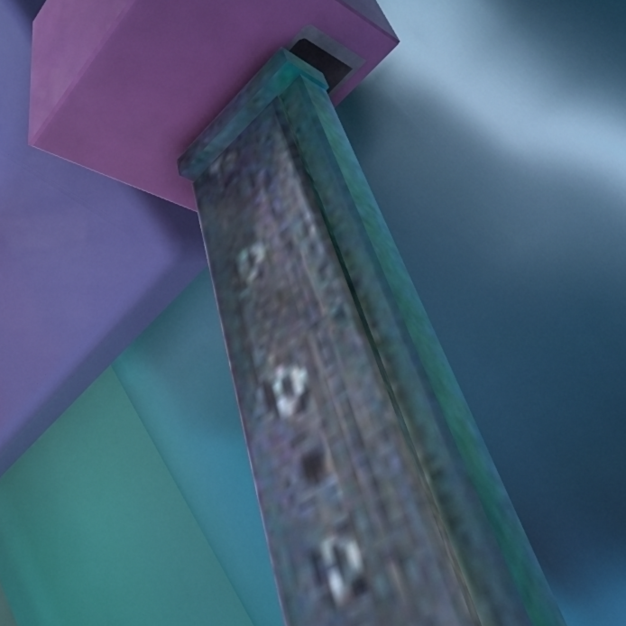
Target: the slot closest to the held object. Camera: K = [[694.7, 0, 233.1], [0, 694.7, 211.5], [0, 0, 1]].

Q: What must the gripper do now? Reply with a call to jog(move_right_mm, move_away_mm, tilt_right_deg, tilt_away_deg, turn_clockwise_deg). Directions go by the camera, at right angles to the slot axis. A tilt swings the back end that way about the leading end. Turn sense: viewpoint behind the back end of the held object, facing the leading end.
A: jog(5.8, 3.0, -1, -1, -2)
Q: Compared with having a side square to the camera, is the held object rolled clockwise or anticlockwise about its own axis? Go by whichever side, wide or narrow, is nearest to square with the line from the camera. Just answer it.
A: anticlockwise
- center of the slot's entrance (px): [270, 114]
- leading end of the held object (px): [245, 117]
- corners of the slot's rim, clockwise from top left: [302, 36], [352, 68], [243, 180], [193, 158]
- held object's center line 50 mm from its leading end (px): [297, 281]
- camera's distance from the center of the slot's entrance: 17.3 cm
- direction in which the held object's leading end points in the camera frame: [-0.19, -0.73, 0.66]
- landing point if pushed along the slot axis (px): [244, 113]
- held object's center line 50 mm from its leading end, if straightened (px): [292, 281]
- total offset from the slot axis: 7 mm
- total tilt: 1°
